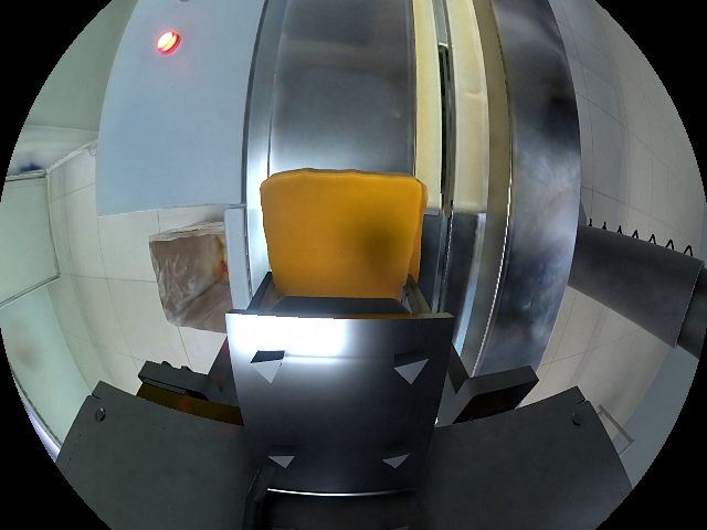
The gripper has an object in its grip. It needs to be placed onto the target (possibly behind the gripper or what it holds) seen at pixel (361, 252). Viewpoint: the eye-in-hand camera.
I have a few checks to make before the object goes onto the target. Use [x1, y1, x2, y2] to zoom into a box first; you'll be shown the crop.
[130, 110, 460, 440]
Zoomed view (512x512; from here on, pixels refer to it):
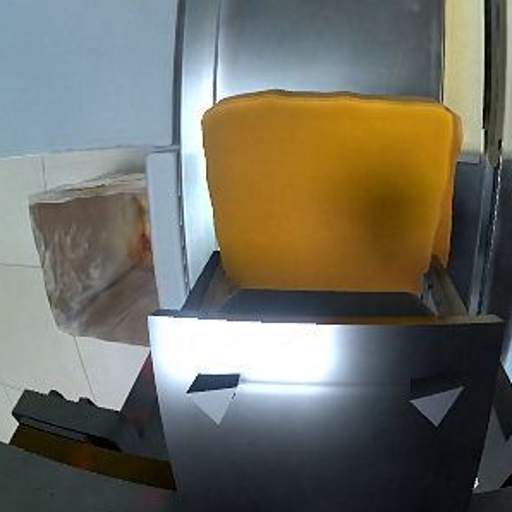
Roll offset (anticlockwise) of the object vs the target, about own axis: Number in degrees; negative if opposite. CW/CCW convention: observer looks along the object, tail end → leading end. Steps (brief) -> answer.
Across its leading end, its midline runs from [222, 213] to [427, 221]
Matched to the target, that would run from [222, 211] to [426, 223]
So it's rolled about 1° anticlockwise
=> 1
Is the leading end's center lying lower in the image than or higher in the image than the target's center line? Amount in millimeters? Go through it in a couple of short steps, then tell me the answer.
Leading end at [324, 217], target at [359, 220]
Gap along the axis ≈ 20.8 mm
Pushed straight on, it lands at [326, 205]
Its miss has a component of 15.9 px toward the top of the picture
Scale that way ≈ 2.59 px/mm
Offset = 15.9 / 2.59 = 6.1 mm
=> 6.1 mm higher
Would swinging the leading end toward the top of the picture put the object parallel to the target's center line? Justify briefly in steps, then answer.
Leading end at [324, 217]
10 mm back along its center line: [324, 232]
If it were straight, that would be at [324, 224]
The difference has a component of 8.1 px toward the bottom of the picture
At about 3.24 px/mm, that's 8.1 / 3.24 = 2.5 mm
Its tail end leans asin(2.5 / 10) = 14° that way, so its leading end points toward the top of the picture
=> No
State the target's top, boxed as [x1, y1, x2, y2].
[260, 101, 463, 329]
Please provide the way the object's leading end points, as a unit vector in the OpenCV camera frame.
[-0.04, -0.51, 0.86]
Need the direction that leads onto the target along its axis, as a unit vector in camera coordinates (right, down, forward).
[-0.03, -0.27, 0.96]
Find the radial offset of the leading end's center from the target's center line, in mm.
13.9
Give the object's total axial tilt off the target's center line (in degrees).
15
